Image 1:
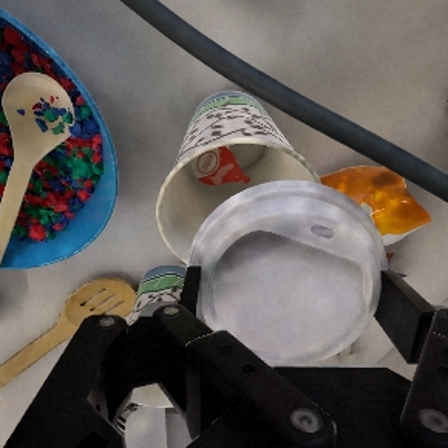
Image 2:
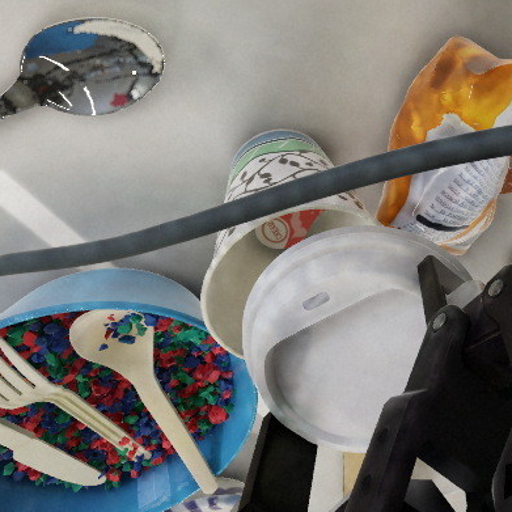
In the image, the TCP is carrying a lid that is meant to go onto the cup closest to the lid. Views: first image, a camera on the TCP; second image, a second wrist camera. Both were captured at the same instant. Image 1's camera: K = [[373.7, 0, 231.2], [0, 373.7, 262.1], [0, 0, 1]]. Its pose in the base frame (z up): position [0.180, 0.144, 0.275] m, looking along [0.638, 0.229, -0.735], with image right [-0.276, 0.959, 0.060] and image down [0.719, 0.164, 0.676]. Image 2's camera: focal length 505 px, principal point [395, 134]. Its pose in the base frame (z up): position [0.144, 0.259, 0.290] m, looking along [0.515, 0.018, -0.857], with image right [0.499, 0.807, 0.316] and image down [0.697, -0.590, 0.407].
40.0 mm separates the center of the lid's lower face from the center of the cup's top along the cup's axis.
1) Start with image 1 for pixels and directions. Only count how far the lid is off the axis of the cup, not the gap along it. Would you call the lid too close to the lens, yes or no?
No
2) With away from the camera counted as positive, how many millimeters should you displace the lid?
-8.9 mm
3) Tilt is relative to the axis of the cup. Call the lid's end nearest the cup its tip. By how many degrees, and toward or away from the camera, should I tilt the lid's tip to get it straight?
18.2 degrees, toward the camera.
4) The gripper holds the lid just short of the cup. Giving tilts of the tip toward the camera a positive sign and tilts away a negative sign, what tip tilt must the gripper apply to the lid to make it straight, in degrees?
+18.2°
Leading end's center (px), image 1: [285, 278]
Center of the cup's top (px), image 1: [241, 219]
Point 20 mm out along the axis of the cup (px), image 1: [244, 243]
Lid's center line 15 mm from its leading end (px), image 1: [288, 295]
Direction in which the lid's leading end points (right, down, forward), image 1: [0.03, -0.42, 0.91]
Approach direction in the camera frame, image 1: [-0.06, -0.68, 0.73]
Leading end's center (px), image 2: [365, 335]
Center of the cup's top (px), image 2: [307, 291]
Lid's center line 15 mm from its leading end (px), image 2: [364, 364]
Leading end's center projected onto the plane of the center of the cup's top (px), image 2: [341, 268]
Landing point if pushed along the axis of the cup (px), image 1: [272, 226]
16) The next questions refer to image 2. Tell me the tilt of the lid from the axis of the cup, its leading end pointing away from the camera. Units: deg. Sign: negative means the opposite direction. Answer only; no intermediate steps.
11.0
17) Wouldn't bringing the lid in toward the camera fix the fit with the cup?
No
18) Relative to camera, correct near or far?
Far
